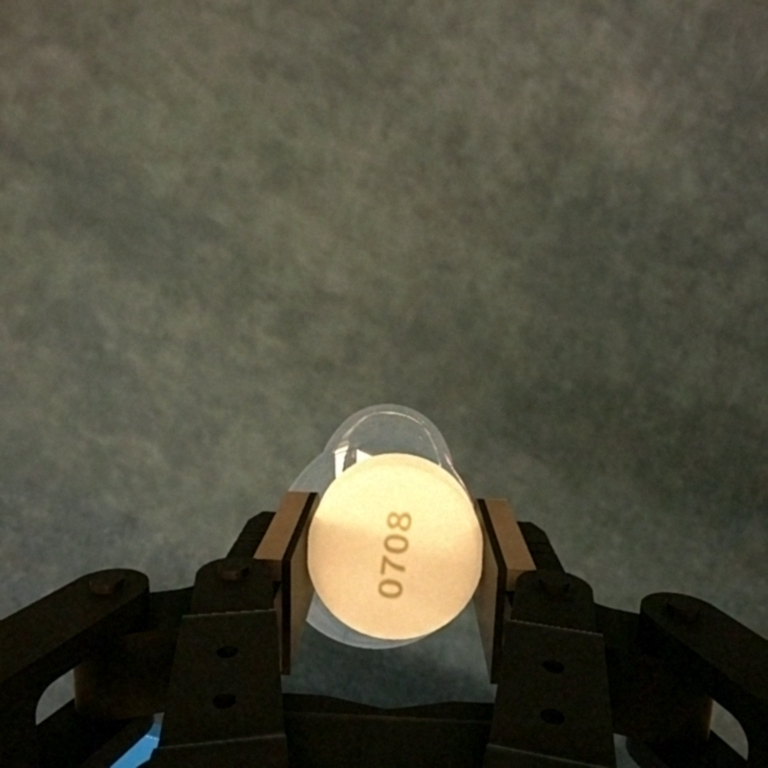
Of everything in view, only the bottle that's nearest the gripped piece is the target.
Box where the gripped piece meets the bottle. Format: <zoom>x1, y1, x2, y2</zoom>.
<zoom>160, 320, 600, 760</zoom>
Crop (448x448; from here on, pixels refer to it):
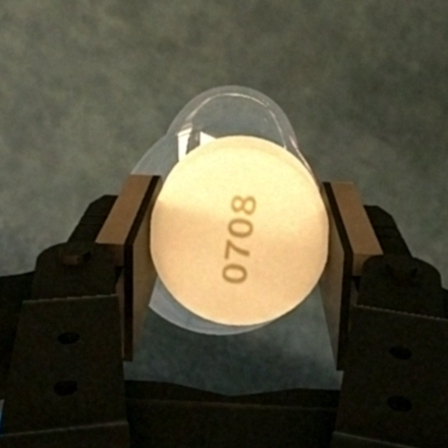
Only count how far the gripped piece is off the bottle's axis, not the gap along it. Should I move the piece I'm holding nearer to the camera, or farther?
I should move it farther.
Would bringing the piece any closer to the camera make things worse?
Yes
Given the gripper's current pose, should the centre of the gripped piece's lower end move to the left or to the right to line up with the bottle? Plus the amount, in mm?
4.4 mm left
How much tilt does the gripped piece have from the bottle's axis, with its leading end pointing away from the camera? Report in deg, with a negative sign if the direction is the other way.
-1
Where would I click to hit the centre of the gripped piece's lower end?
(239, 215)
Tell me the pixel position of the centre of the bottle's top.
(214, 270)
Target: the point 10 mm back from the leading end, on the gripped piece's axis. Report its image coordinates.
(239, 229)
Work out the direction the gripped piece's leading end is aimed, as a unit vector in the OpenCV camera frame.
[0.03, -0.07, 1.00]
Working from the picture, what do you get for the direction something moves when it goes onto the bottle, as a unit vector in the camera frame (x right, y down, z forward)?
[0.03, -0.05, 1.00]
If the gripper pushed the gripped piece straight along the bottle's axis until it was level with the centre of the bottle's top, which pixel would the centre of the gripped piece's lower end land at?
(240, 206)
